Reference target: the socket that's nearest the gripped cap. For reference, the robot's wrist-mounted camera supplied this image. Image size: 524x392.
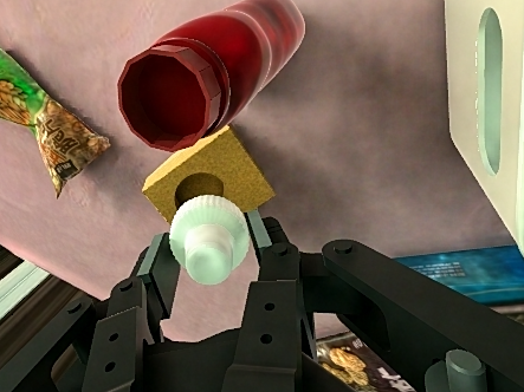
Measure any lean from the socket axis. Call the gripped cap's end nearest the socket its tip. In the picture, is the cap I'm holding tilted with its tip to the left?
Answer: No

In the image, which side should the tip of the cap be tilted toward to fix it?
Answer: Left

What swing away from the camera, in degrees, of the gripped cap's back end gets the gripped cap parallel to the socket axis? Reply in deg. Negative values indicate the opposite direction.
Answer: 2

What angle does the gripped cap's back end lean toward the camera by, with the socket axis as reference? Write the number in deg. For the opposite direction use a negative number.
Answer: 2

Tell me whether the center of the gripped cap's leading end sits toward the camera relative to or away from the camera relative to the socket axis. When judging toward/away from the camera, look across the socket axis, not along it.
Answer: toward
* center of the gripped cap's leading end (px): (209, 229)
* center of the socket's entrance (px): (201, 198)
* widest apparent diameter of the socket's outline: 54 px
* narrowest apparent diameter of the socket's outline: 50 px
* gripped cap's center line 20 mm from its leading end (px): (208, 249)
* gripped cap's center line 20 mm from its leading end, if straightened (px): (213, 249)
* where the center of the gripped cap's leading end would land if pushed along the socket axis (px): (199, 189)
